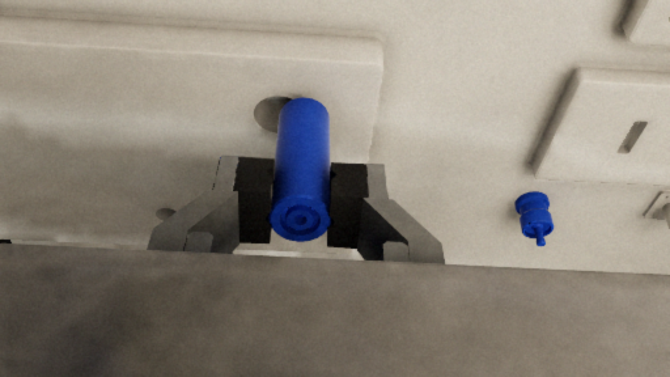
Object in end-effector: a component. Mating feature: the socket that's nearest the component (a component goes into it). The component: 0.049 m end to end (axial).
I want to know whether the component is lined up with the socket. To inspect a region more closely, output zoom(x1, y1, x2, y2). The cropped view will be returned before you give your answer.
zoom(180, 70, 440, 330)
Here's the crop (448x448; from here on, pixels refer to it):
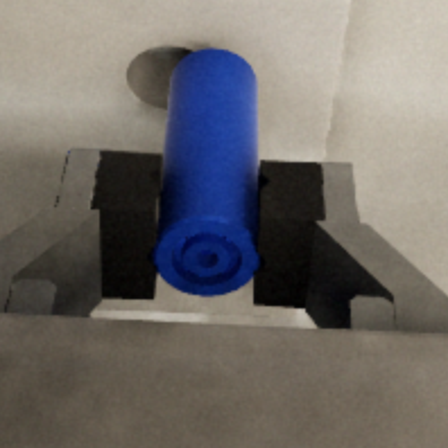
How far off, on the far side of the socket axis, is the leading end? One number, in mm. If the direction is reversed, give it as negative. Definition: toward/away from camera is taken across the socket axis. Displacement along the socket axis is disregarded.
-4.2
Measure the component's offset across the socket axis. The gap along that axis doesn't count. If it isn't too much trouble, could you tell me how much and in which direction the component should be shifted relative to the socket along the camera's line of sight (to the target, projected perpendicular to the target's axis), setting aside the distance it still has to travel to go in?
4.2 mm away from the camera
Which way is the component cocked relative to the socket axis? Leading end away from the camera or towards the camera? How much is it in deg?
13° away
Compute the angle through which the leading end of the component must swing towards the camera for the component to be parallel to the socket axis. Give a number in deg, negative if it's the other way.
13
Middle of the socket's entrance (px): (171, 79)
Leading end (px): (213, 84)
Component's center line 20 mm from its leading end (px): (211, 147)
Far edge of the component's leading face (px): (211, 121)
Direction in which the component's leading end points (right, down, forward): [-0.01, -0.62, 0.79]
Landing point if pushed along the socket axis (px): (214, 66)
